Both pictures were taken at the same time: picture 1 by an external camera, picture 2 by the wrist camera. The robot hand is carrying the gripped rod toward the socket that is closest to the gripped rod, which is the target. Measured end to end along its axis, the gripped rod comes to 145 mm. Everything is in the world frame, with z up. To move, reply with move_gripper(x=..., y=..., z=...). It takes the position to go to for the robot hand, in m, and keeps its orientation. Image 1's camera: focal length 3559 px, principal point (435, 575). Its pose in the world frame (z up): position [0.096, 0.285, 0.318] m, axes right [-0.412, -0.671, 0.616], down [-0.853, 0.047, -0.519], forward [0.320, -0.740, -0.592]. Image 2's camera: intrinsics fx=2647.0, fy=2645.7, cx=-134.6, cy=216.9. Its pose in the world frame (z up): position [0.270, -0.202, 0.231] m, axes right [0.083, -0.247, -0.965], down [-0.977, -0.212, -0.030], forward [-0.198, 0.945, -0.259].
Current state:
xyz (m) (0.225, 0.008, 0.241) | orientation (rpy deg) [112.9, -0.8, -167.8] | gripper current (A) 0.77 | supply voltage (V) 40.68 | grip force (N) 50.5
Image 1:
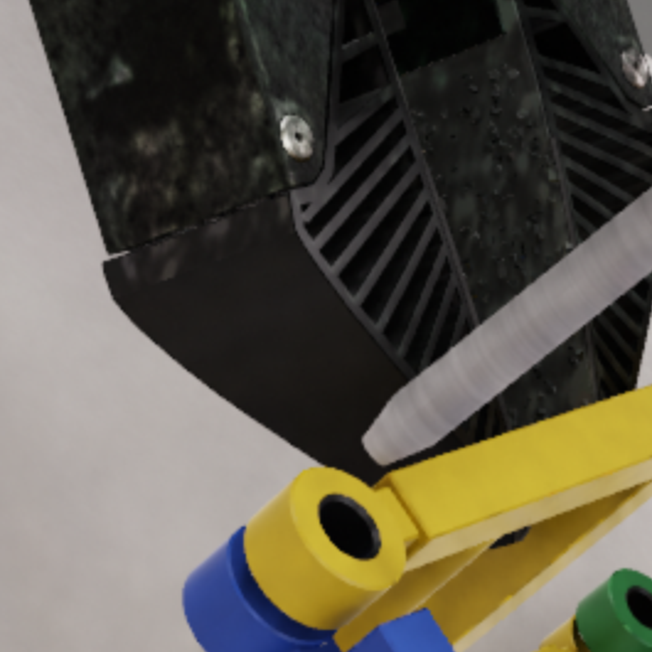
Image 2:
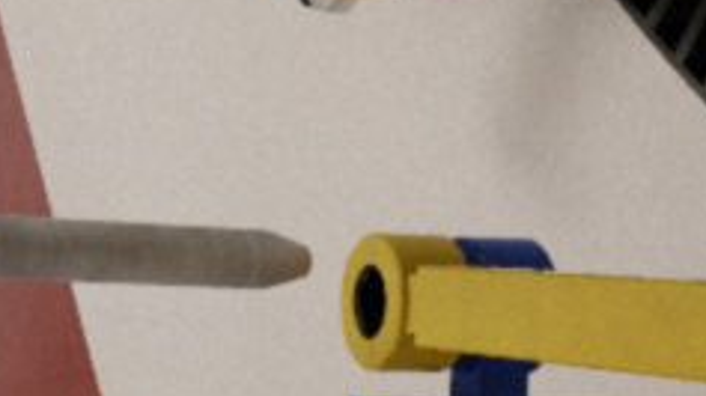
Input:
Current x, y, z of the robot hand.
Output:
(0.225, 0.008, 0.241)

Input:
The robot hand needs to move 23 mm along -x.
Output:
move_gripper(x=0.202, y=0.008, z=0.241)
